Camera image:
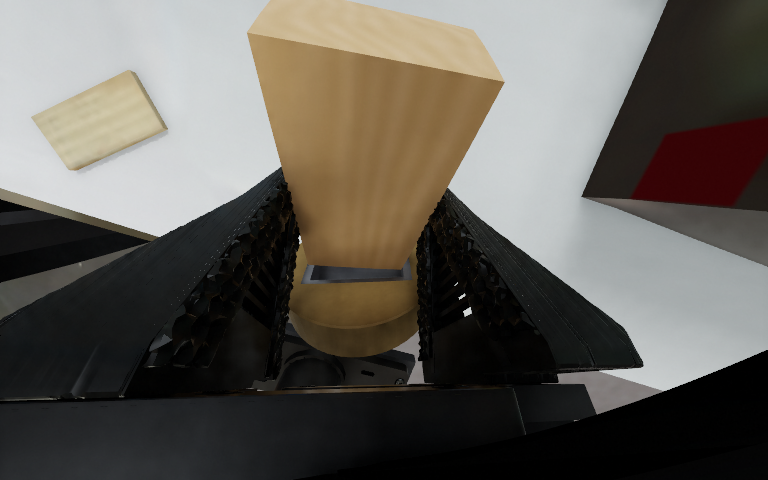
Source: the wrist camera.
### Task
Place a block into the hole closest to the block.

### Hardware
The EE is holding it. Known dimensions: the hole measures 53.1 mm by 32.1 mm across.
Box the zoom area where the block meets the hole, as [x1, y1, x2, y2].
[140, 0, 560, 420]
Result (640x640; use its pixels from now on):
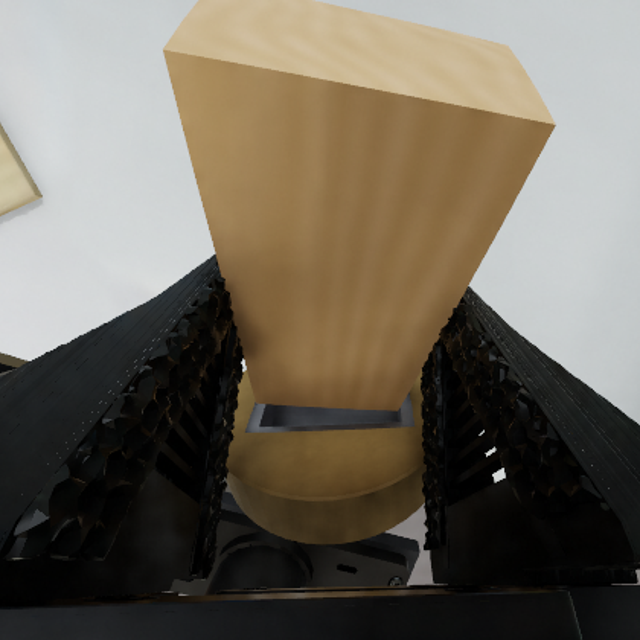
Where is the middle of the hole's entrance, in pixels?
[333, 396]
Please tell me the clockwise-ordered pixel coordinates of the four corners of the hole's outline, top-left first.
[275, 375], [395, 371], [402, 422], [258, 427]
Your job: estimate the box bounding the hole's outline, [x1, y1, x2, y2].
[258, 371, 402, 427]
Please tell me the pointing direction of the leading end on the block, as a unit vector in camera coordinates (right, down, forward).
[-0.16, 0.52, 0.84]
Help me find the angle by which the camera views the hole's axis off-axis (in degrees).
51
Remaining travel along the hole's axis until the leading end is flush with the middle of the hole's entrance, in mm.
12.3 mm
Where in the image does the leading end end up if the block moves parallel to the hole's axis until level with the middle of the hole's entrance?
[333, 396]
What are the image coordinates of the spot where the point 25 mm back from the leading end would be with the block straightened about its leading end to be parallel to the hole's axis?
[324, 313]
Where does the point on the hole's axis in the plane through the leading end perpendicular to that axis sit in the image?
[330, 372]
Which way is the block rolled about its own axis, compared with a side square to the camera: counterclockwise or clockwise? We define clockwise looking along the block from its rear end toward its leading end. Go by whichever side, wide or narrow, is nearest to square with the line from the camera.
counterclockwise
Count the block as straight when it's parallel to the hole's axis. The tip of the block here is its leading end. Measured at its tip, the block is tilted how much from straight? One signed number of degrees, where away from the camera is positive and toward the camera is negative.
+25°
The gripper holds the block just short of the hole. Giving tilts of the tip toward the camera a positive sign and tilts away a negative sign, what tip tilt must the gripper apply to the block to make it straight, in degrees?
+25°
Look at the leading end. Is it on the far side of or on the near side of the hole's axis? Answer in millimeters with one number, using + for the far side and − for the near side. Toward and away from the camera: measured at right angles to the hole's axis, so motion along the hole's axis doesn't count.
0.1
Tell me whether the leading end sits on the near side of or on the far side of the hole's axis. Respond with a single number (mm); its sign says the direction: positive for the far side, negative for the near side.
0.1
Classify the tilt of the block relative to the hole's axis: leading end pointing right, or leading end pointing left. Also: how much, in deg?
7° left
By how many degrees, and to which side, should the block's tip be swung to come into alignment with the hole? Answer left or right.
7 degrees, right
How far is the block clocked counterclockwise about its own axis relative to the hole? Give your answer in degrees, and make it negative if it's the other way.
1
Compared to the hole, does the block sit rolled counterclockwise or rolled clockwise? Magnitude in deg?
1° counterclockwise
